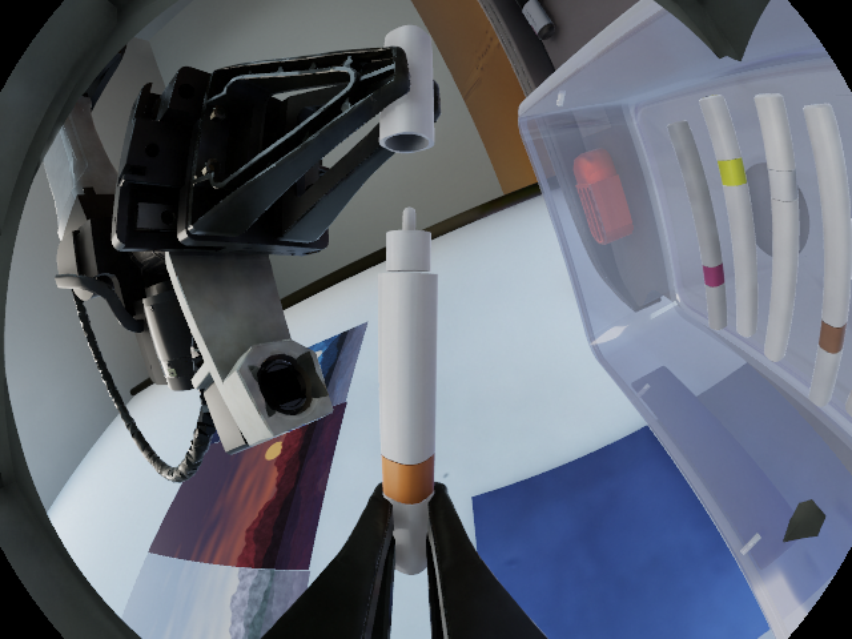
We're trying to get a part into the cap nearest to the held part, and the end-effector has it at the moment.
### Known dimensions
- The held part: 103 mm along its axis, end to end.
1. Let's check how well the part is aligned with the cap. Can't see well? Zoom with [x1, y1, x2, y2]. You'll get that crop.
[240, 60, 570, 390]
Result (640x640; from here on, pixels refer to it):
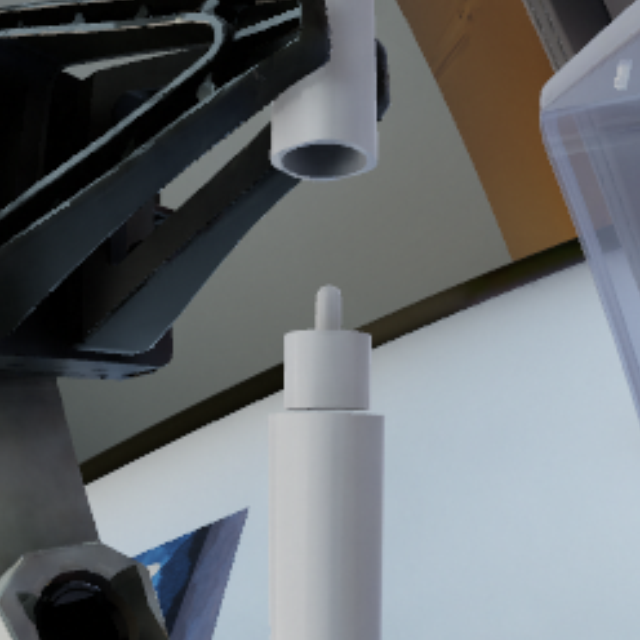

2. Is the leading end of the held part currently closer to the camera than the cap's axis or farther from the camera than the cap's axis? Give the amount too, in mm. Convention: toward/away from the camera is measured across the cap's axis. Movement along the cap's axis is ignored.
2.5 mm closer

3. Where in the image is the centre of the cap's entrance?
(324, 161)

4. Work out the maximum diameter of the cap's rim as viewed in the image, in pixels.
86

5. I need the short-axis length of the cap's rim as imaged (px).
34

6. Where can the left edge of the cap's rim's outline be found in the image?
(281, 162)

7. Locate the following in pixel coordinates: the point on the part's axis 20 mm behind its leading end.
(327, 451)

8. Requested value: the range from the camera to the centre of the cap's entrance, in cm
8.7 cm

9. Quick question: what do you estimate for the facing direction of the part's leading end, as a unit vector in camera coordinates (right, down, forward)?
[0.01, -0.99, -0.10]

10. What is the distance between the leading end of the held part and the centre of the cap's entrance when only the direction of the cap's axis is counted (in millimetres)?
17.7

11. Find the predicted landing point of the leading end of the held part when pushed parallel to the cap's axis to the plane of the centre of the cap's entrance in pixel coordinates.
(329, 153)

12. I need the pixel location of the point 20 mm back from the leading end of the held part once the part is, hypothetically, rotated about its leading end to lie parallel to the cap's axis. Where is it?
(330, 451)
